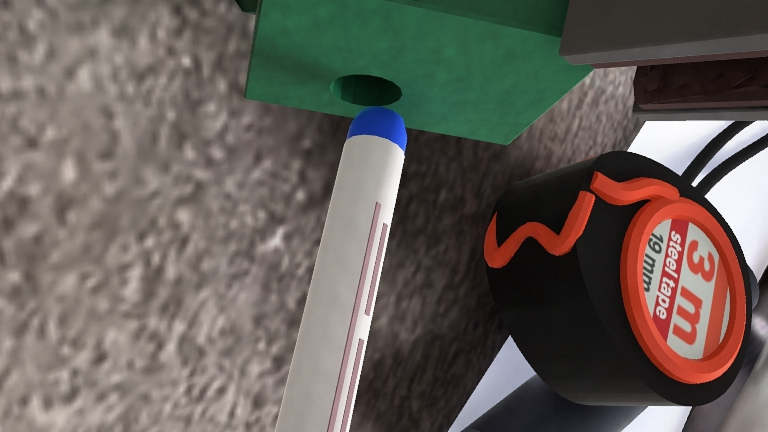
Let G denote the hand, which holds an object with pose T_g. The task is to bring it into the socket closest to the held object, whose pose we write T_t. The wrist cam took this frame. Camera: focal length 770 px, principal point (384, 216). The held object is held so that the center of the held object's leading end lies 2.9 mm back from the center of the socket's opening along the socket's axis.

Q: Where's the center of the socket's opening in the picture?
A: (366, 91)

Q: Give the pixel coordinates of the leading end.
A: (383, 111)

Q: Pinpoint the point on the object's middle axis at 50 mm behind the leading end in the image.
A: (325, 369)

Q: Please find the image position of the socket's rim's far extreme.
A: (365, 106)

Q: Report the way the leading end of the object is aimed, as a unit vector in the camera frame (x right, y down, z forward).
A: [0.19, -0.90, 0.40]

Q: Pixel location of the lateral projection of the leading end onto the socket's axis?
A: (364, 105)

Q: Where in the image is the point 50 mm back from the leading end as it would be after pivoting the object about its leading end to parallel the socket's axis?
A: (357, 379)

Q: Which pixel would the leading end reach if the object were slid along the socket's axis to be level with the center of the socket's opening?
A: (384, 97)

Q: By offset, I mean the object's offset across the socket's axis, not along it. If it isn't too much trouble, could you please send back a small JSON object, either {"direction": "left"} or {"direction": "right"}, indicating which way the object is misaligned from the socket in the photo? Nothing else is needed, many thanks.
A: {"direction": "right"}

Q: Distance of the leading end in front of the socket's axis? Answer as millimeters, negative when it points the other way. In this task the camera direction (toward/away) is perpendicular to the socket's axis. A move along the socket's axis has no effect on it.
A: -2.0

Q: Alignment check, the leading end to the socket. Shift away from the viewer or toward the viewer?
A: Toward

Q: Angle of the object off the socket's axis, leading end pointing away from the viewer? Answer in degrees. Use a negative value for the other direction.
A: +8

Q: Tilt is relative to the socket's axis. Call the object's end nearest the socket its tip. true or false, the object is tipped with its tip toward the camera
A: false

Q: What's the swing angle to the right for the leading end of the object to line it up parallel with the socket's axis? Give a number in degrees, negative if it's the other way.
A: -6

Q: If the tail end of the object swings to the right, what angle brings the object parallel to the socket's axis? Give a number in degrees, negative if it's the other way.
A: +6
